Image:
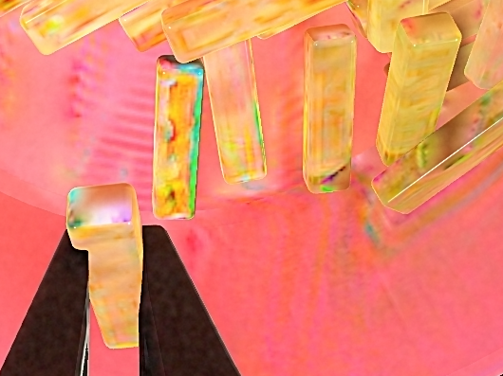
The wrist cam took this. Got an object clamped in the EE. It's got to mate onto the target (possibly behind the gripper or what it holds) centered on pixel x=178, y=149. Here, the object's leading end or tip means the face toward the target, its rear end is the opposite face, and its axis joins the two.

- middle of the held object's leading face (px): (117, 253)
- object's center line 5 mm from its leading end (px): (118, 282)
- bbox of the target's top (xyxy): [153, 67, 205, 222]
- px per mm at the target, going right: 4.9
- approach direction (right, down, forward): [-0.07, -0.48, 0.88]
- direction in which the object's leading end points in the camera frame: [-0.06, -0.72, 0.69]
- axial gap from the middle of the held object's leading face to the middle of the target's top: 35.5 mm
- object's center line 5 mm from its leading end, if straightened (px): (118, 276)
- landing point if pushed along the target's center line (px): (114, 135)

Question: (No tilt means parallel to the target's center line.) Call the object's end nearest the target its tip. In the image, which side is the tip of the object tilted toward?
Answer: Right

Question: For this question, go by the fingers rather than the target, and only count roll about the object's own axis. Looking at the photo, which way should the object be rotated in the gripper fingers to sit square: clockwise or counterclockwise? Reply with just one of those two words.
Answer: clockwise

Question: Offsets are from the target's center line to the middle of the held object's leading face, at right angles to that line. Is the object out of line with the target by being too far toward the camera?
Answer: Yes

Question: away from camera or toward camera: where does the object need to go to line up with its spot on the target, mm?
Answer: away from camera, 5.0 mm

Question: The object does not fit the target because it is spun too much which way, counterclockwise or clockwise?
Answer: counterclockwise

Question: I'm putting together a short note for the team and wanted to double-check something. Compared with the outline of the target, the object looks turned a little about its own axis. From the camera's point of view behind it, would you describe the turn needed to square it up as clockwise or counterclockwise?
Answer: Clockwise

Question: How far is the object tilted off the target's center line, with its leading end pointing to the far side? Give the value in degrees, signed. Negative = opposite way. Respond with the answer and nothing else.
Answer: -17

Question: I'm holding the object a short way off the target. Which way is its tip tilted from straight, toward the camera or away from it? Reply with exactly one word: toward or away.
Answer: toward
